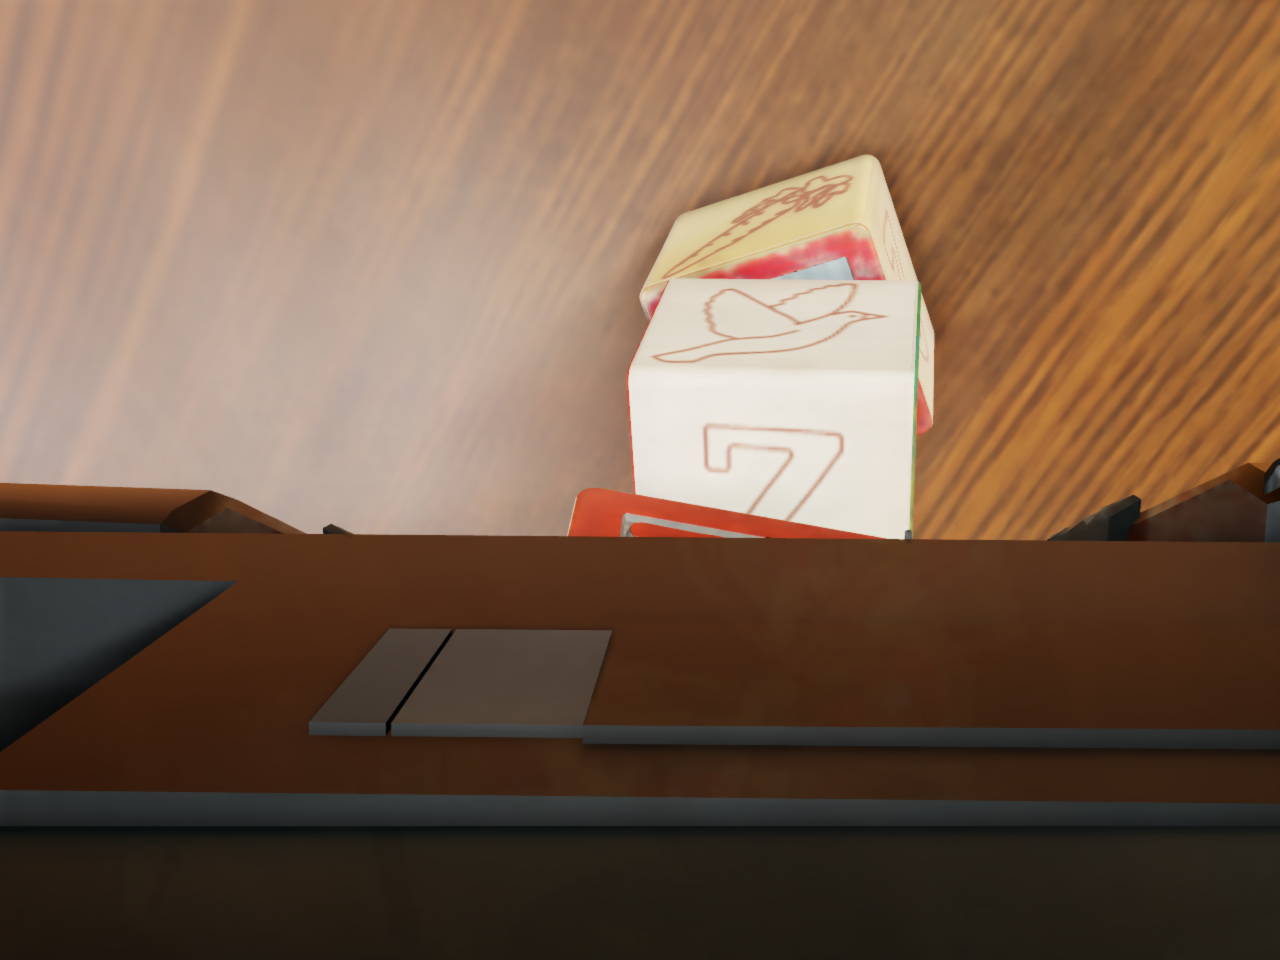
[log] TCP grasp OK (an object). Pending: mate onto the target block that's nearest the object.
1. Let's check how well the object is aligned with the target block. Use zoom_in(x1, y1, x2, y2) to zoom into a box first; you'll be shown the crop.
zoom_in(370, 180, 1120, 930)
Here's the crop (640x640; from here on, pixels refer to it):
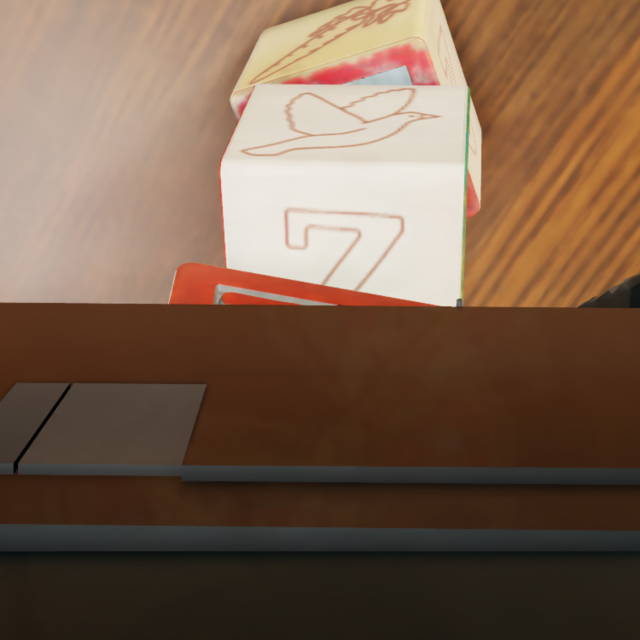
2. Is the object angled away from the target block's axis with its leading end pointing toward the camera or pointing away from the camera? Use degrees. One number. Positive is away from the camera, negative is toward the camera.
+5
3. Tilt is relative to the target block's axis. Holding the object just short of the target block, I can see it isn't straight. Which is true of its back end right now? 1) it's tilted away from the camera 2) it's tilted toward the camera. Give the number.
2
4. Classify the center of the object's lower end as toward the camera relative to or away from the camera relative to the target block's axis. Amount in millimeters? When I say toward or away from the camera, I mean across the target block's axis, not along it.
Toward, 2.9 mm
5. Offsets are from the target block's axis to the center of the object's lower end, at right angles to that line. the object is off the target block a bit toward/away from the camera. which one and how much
toward, 2.9 mm
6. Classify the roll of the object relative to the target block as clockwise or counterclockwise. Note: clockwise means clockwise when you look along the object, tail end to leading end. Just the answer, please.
Clockwise
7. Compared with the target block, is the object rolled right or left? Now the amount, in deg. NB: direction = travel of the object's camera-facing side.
Right, 12 degrees
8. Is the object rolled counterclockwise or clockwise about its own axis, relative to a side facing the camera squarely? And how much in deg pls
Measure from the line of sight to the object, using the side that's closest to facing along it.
Clockwise, 10 degrees
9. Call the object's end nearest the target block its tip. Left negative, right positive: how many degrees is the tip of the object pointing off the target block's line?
-6°
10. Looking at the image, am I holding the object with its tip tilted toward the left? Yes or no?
Yes
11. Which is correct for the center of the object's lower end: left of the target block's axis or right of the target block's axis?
Left
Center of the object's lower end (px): [303, 415]
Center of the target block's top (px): [341, 272]
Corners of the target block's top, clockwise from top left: [215, 164], [468, 169], [461, 376], [229, 364]
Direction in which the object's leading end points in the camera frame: [0.06, -0.41, 0.91]
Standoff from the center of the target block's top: 35.7 mm
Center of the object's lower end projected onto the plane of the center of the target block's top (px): [339, 251]
